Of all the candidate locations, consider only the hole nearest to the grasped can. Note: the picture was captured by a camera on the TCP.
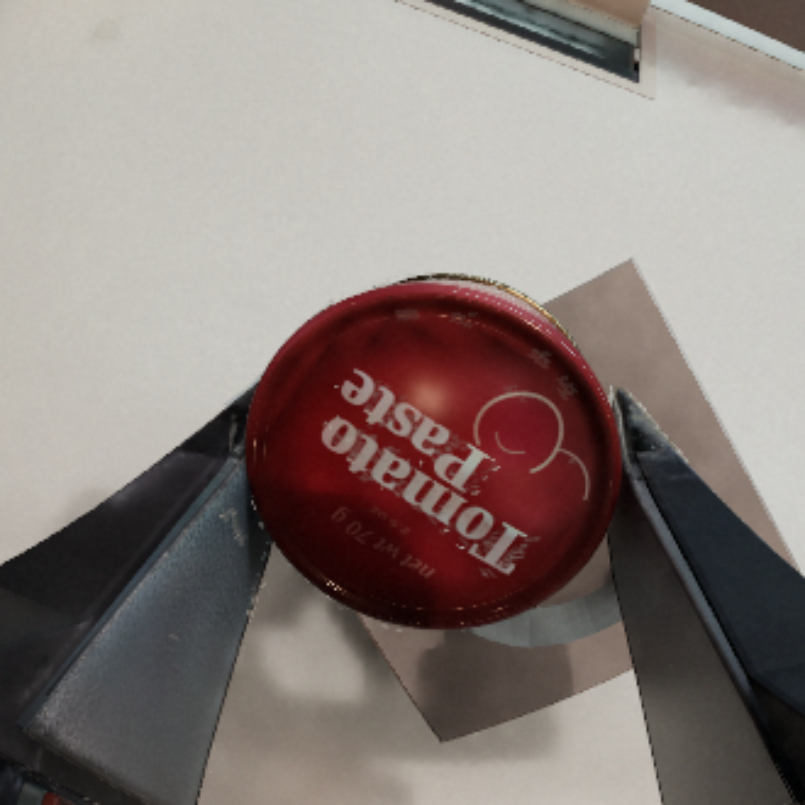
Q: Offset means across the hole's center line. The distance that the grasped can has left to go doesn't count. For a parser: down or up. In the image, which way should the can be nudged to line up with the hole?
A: down
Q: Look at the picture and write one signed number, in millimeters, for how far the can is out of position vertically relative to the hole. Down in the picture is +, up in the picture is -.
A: -28.4 mm
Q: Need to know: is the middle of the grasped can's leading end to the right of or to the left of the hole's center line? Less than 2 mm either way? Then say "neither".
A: Left
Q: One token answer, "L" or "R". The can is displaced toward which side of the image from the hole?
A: L
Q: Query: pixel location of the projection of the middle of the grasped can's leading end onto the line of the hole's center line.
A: (546, 553)
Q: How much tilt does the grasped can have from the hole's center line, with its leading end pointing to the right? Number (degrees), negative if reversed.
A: 0
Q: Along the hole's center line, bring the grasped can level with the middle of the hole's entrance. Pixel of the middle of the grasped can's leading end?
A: (455, 406)
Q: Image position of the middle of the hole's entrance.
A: (542, 533)
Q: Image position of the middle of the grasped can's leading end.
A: (449, 413)
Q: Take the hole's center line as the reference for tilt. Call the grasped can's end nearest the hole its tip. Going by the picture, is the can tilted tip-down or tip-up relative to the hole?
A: tip-up
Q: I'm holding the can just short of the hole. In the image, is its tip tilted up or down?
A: Up
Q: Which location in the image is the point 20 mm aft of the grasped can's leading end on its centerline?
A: (439, 439)
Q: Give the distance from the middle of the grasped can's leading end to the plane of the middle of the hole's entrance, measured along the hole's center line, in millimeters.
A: 14.5
